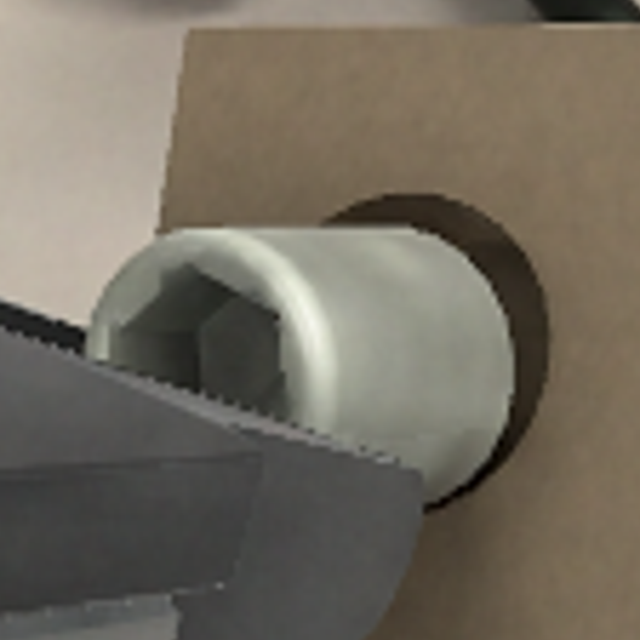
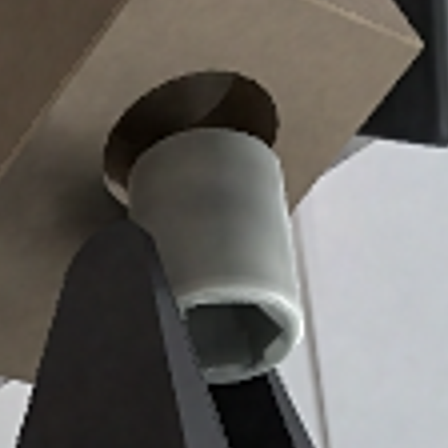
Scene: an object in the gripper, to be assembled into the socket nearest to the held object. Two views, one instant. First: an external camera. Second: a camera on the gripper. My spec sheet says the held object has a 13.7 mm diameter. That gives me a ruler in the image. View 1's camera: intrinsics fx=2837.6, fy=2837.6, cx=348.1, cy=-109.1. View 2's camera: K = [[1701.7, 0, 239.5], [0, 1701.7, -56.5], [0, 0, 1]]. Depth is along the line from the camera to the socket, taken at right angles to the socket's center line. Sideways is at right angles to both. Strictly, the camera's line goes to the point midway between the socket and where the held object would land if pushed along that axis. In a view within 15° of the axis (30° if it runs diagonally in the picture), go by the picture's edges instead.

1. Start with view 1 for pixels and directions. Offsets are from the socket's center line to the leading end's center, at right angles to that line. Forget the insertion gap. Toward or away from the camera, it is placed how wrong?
Too much toward the camera
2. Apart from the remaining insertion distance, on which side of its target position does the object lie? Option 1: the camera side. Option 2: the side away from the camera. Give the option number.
1
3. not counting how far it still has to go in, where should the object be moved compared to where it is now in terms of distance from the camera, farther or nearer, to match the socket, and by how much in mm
farther, 2 mm
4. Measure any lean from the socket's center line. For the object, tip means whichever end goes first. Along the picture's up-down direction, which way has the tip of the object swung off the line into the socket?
Upward
